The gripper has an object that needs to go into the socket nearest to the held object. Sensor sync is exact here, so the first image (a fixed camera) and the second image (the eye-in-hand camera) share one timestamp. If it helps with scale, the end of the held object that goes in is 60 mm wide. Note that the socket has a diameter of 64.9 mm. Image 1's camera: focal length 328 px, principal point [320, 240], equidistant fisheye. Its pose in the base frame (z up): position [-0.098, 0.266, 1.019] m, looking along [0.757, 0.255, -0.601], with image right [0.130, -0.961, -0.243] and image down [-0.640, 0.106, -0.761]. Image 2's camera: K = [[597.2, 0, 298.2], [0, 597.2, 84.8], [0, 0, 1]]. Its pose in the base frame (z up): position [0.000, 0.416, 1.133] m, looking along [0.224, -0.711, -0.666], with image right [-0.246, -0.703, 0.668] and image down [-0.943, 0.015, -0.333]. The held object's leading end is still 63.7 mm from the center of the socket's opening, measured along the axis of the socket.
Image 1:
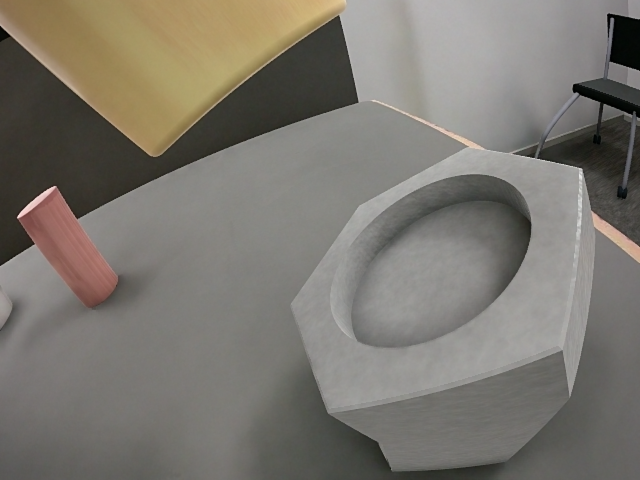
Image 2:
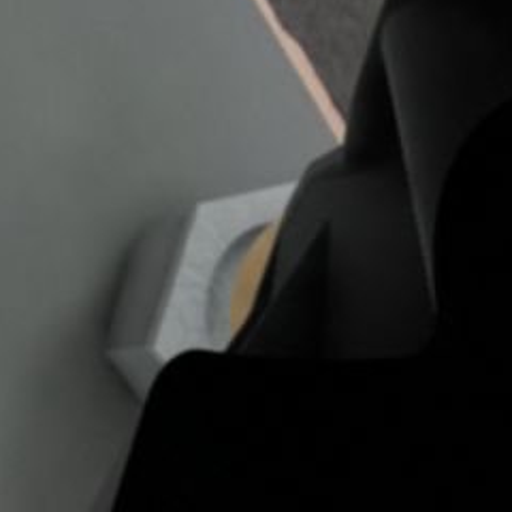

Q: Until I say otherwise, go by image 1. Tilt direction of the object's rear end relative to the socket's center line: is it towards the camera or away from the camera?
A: towards

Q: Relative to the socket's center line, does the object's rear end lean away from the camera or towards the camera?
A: towards

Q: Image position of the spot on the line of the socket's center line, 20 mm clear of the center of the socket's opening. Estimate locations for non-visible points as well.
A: [384, 194]

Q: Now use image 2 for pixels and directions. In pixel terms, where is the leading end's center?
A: [330, 311]

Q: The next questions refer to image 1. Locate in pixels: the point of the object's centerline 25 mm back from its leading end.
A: [184, 3]

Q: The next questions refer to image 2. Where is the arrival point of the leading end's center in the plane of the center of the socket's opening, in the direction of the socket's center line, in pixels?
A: [269, 312]

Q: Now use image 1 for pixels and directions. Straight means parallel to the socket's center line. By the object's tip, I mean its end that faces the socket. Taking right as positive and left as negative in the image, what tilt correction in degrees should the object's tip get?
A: 2°

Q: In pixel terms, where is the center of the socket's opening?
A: [421, 246]

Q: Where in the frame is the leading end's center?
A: [247, 78]

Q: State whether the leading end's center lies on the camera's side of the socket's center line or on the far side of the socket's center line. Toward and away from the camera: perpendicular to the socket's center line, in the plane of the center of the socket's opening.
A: far side

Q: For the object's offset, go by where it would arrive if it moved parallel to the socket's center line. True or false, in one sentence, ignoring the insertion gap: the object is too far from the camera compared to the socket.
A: True, it is too far from the camera.

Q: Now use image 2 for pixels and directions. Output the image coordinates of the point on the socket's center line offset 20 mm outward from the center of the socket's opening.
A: [309, 305]

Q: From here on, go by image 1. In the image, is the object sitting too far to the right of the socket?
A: No

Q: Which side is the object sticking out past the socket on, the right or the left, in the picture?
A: left

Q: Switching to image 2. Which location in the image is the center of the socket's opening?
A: [291, 306]

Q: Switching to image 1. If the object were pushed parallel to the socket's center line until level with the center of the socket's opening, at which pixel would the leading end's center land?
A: [394, 258]

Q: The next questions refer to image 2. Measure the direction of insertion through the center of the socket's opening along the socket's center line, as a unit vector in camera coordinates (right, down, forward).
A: [-0.30, 0.34, 0.89]

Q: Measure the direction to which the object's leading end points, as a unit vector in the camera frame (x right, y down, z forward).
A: [-0.38, 0.28, 0.88]

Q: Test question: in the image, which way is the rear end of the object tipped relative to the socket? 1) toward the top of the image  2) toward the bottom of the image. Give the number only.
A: 2
